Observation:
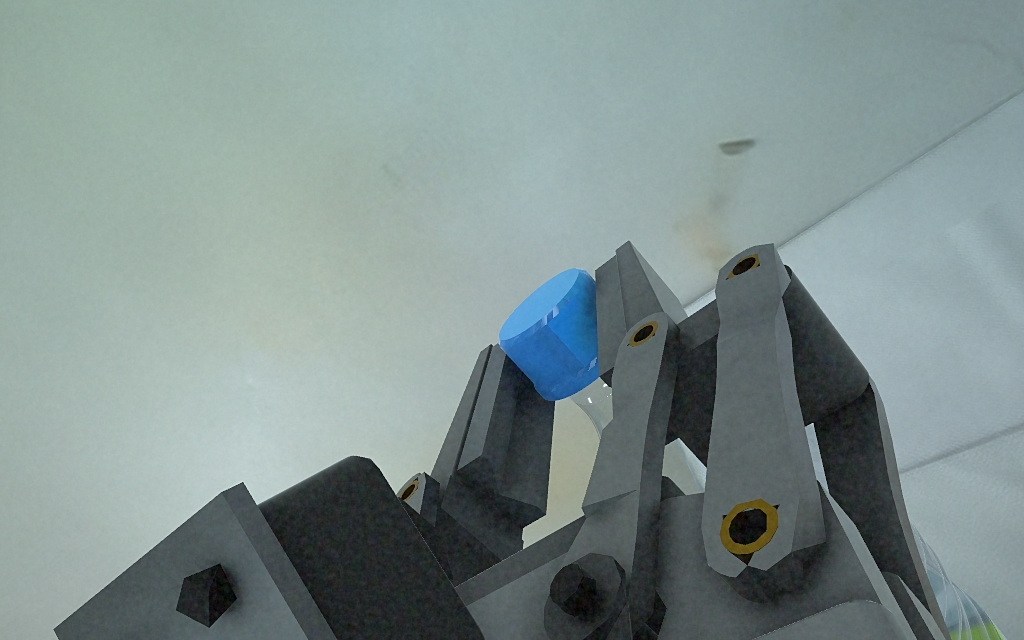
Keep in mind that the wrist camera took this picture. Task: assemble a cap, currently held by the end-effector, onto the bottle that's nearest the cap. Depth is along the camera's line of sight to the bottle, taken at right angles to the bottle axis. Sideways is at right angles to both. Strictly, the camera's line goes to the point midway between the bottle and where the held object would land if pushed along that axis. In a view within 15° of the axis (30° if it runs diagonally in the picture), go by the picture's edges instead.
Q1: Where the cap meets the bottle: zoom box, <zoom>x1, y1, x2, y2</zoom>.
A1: <zoom>500, 250, 690, 440</zoom>
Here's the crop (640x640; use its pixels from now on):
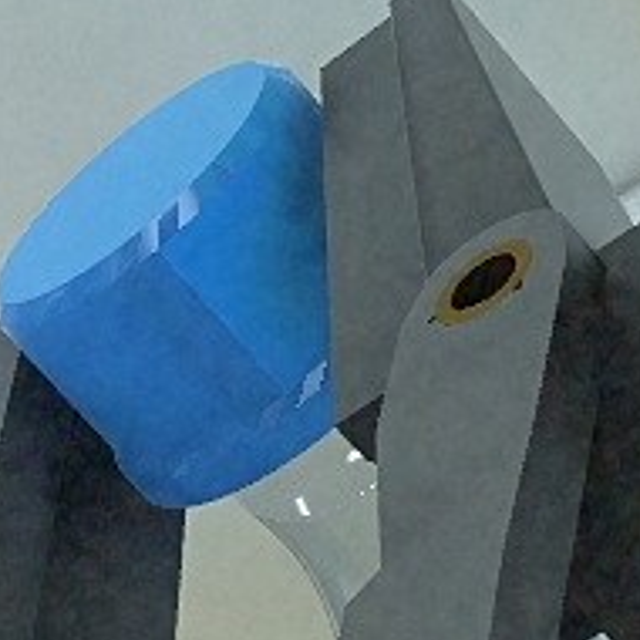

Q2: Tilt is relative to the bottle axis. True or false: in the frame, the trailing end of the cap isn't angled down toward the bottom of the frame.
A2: True

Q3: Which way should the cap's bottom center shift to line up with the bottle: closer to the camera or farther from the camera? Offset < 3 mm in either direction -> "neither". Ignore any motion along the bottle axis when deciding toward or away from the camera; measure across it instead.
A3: farther

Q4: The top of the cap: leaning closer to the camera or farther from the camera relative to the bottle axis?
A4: farther

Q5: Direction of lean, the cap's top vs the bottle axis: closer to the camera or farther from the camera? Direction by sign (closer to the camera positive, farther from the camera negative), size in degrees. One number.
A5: -8
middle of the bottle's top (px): [344, 394]
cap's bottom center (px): [290, 363]
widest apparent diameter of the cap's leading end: 396 px
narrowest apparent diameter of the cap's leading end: 145 px
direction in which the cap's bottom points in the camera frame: [0.66, 0.72, 0.24]
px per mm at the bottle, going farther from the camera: 6.1
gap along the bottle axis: 8.6 mm
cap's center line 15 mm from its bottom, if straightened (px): [172, 247]
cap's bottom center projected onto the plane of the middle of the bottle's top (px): [354, 426]
